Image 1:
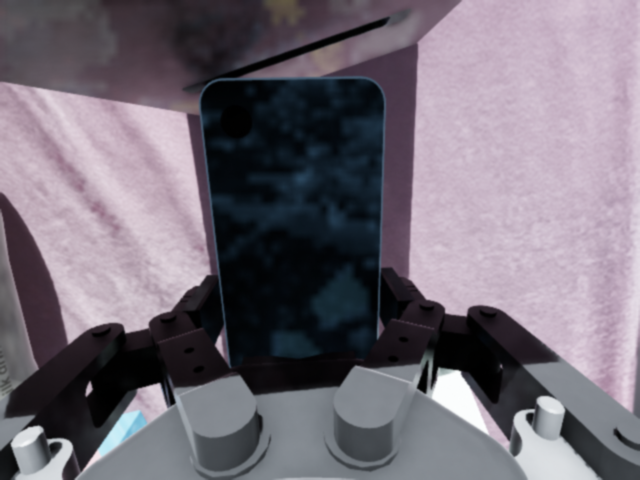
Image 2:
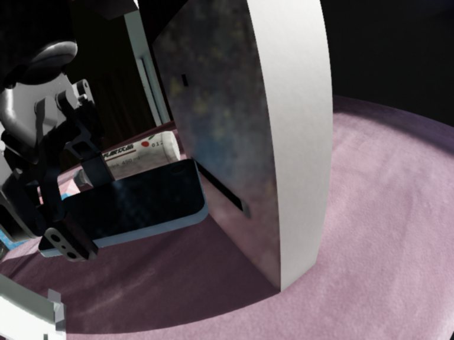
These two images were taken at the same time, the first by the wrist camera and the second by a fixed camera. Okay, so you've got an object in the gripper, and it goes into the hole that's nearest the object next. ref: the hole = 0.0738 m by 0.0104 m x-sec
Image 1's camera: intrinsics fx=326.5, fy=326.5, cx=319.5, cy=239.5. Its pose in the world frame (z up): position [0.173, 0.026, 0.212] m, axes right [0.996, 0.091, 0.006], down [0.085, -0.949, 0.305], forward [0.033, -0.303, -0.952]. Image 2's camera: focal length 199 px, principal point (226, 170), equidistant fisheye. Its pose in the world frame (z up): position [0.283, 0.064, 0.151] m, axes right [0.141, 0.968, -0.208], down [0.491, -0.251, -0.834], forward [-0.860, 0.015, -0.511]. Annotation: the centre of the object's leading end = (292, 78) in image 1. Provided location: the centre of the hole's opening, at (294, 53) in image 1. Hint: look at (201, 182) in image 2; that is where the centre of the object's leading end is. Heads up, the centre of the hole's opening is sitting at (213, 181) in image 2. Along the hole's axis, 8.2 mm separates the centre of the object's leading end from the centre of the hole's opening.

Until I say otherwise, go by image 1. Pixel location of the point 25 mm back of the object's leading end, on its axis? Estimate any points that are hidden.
(295, 146)
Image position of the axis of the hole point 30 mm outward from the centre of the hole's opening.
(317, 132)
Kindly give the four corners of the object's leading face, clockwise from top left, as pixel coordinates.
(207, 77), (373, 74), (369, 79), (213, 81)
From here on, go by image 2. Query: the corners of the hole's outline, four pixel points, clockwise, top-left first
(193, 159), (240, 199), (243, 212), (196, 169)
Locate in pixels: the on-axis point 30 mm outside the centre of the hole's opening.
(177, 199)
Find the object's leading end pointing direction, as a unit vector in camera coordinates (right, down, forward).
[0.95, -0.28, 0.13]
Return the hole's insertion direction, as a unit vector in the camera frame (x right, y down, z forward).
[0.84, -0.42, 0.34]
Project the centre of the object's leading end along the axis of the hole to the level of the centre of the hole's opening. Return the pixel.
(211, 177)
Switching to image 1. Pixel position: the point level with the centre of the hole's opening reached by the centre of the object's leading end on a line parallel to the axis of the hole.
(284, 55)
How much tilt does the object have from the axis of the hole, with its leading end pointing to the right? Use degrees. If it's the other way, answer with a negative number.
16
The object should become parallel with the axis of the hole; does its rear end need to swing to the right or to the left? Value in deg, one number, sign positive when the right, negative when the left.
16
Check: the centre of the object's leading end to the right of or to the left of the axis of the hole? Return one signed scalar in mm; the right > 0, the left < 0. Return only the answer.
-3.4
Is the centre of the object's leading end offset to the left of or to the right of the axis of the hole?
left
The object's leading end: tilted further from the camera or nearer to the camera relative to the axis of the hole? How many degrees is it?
2° further
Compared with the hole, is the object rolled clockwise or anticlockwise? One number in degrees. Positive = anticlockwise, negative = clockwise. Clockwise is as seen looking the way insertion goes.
-3
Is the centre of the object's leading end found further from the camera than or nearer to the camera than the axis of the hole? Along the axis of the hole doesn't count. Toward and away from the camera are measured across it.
nearer
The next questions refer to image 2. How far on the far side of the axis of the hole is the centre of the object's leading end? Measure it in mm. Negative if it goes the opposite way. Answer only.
1.7
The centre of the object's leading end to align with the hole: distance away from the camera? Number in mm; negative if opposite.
-1.7
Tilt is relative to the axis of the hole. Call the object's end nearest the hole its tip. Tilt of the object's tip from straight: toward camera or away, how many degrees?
Toward, 12°
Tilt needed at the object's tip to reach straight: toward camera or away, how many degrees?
Away, 12°
